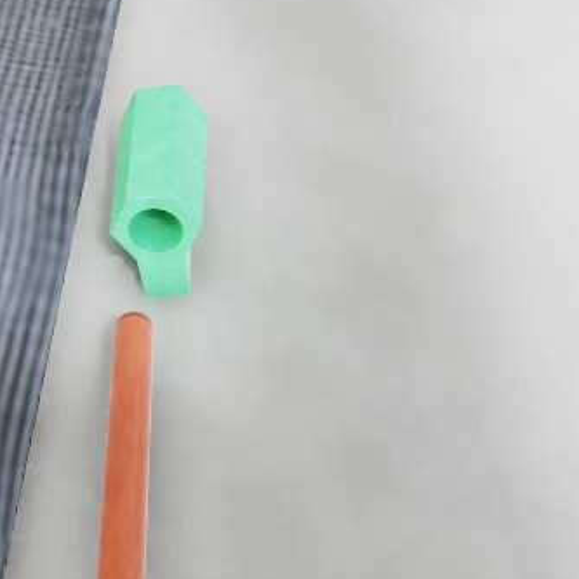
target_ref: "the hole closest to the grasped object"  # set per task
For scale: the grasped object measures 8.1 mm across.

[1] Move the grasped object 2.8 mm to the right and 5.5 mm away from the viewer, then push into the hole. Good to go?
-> No. That move goes the wrong way. Swing the grasped object's rear end 14° away from the viewer, pivoting on its leading end. Move the grasped object 2.8 mm to the right and 5.5 mm toward the viewer. Then guide it straight in.
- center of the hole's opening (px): [155, 230]
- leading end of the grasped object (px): [134, 327]
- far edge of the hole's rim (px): [153, 252]
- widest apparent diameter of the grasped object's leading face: 39 px
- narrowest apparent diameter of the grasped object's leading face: 34 px
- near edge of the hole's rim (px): [157, 208]
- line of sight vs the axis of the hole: 43°
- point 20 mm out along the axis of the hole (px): [150, 301]
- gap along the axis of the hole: 22.4 mm
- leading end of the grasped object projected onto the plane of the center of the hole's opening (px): [140, 249]
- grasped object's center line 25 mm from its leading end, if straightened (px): [126, 423]
